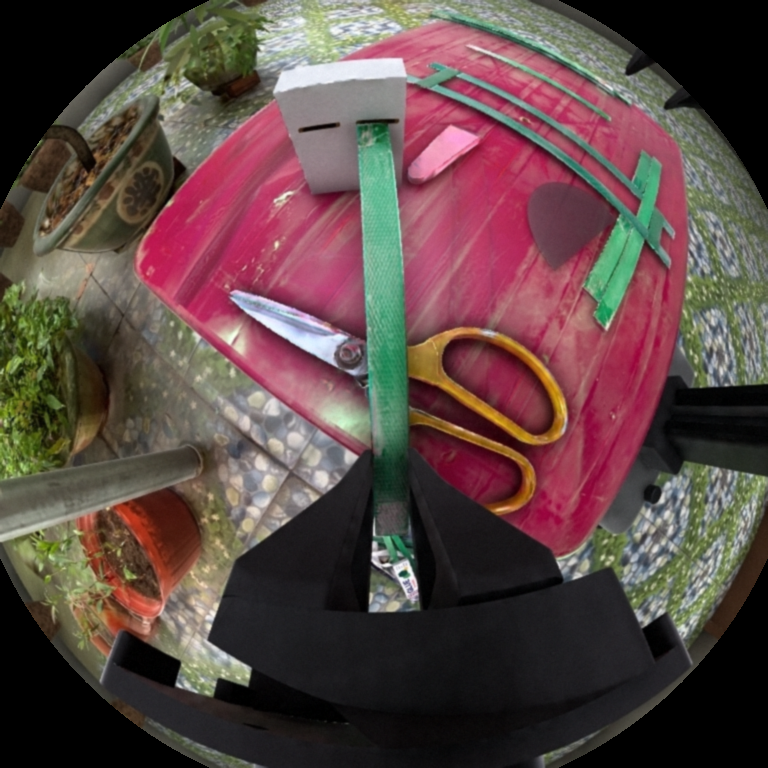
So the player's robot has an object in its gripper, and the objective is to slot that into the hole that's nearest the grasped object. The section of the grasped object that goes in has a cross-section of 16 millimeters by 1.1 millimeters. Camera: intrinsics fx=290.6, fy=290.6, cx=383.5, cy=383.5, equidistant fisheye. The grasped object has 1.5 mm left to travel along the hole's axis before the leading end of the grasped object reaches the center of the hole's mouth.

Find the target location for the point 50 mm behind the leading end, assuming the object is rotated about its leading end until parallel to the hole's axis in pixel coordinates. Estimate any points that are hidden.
(375, 191)
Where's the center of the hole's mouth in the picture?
(377, 121)
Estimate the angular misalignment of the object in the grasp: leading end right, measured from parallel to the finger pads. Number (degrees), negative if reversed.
-1
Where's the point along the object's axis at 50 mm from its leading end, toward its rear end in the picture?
(376, 199)
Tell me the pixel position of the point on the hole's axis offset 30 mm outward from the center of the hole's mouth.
(379, 157)
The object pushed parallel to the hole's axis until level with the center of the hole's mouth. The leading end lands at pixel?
(372, 122)
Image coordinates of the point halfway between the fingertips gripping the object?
(390, 460)
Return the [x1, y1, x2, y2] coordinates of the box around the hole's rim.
[359, 119, 395, 124]
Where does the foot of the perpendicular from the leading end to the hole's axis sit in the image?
(377, 123)
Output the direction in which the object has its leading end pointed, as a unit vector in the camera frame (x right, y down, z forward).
[-0.05, -1.00, -0.08]
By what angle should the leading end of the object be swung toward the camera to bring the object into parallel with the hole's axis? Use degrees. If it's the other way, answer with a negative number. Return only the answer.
-7
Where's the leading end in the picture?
(372, 124)
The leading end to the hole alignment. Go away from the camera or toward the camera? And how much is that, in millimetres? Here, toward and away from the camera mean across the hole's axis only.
toward, 0.5 mm
